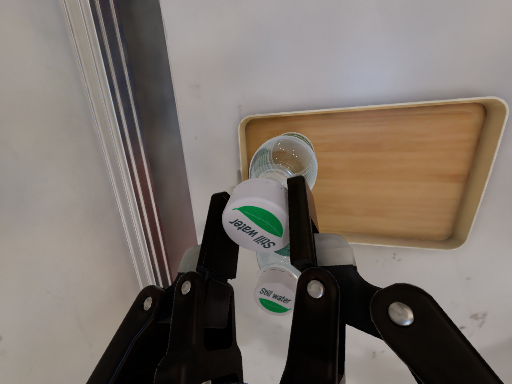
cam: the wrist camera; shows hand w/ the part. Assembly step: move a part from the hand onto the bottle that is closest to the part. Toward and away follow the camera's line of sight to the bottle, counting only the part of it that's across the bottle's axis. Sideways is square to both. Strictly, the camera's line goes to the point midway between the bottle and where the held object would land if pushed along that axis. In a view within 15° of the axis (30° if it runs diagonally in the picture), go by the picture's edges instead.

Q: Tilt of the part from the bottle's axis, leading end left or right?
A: Left
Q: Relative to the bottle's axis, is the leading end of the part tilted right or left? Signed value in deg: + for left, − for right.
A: 7
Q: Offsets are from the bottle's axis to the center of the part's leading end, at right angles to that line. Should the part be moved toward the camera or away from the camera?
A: away from the camera
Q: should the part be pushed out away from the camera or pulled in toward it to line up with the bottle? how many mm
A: pushed out away from the camera, 4 mm
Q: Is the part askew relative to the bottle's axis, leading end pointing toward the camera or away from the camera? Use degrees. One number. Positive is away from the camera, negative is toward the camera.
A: -12
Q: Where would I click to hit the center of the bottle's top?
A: x=268, y=197
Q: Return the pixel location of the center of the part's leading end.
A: x=262, y=206
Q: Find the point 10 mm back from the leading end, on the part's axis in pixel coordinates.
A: x=258, y=220
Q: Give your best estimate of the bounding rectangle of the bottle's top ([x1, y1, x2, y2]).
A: [248, 177, 290, 217]
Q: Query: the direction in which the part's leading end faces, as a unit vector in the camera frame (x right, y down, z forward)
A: [0.22, -0.54, 0.81]
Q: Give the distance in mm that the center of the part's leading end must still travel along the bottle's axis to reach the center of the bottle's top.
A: 22 mm
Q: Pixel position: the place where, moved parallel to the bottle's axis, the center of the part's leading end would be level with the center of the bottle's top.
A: x=270, y=192
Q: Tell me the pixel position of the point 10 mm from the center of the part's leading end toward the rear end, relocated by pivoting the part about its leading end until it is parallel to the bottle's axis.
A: x=258, y=215
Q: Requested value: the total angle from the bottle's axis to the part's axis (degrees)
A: 14
